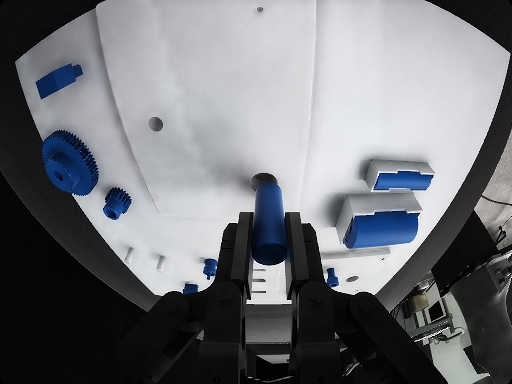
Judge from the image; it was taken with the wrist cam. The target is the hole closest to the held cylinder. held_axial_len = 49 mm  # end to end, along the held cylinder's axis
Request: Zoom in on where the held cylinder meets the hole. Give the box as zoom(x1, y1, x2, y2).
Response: zoom(210, 150, 360, 300)
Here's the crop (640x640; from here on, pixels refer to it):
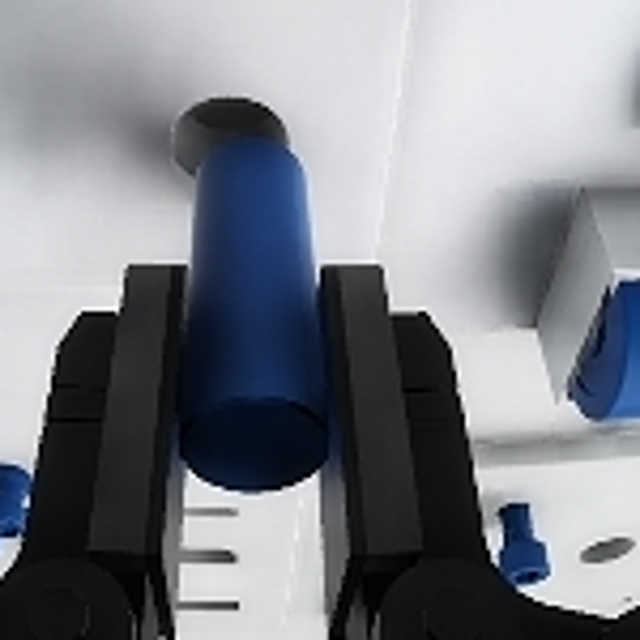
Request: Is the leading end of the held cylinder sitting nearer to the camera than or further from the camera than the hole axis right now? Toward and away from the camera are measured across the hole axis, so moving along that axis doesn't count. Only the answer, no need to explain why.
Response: Further
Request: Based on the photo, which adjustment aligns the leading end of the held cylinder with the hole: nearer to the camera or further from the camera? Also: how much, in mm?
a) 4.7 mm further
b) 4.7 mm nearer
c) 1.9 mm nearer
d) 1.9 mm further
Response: b
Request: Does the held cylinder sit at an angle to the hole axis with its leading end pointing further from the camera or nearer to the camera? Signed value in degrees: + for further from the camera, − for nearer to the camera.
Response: 8
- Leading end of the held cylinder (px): (250, 183)
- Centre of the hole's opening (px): (229, 144)
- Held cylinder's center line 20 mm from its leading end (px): (252, 271)
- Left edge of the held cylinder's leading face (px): (195, 183)
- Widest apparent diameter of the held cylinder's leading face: 111 px
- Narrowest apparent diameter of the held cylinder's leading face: 92 px
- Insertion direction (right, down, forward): [0.03, -0.67, 0.74]
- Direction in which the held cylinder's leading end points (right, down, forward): [0.04, -0.56, 0.83]
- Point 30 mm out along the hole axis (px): (228, 304)
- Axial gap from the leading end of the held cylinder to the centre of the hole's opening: 3.1 mm
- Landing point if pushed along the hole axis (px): (250, 168)
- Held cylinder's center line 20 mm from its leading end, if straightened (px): (252, 287)
